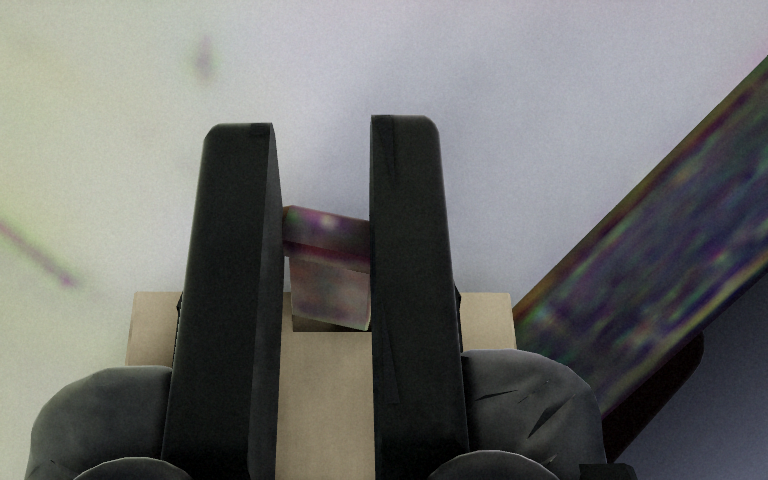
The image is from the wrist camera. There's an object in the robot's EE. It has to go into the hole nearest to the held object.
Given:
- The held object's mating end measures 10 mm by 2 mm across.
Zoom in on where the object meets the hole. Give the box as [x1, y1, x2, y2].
[230, 170, 430, 370]
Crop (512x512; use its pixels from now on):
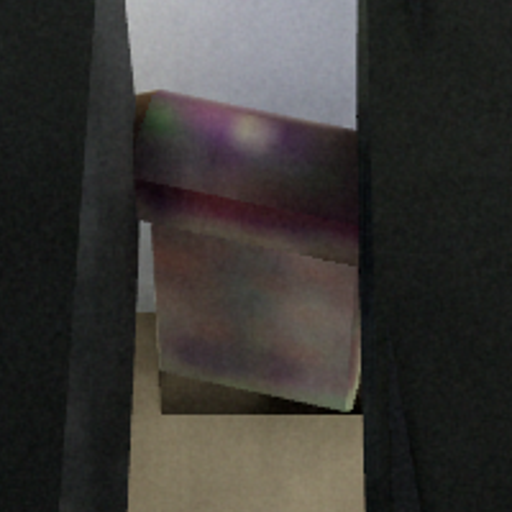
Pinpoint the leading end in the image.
[258, 378]
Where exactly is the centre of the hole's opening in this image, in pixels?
[271, 384]
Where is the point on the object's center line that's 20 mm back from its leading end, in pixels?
[259, 143]
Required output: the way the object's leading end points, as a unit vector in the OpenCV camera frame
[-0.05, 0.58, 0.81]
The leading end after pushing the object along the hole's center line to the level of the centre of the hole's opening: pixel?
[257, 387]
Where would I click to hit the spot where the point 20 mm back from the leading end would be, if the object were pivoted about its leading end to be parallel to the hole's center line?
[265, 158]
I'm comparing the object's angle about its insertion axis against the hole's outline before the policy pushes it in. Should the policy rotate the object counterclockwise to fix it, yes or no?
Yes.
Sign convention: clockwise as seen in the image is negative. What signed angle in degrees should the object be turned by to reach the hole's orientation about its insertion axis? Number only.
15
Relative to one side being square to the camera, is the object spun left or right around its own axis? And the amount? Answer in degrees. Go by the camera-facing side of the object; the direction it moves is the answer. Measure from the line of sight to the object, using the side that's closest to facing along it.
left, 14°
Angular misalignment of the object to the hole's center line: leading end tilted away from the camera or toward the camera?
toward
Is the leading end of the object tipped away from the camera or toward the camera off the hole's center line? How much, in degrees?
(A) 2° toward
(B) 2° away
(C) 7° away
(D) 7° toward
A
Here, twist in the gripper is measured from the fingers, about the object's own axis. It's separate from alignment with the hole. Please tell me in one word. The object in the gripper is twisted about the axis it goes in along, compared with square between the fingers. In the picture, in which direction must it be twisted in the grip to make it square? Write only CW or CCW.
CCW
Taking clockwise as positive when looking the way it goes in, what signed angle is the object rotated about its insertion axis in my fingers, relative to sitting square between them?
14°
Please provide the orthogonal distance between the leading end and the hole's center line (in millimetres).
0.7 mm
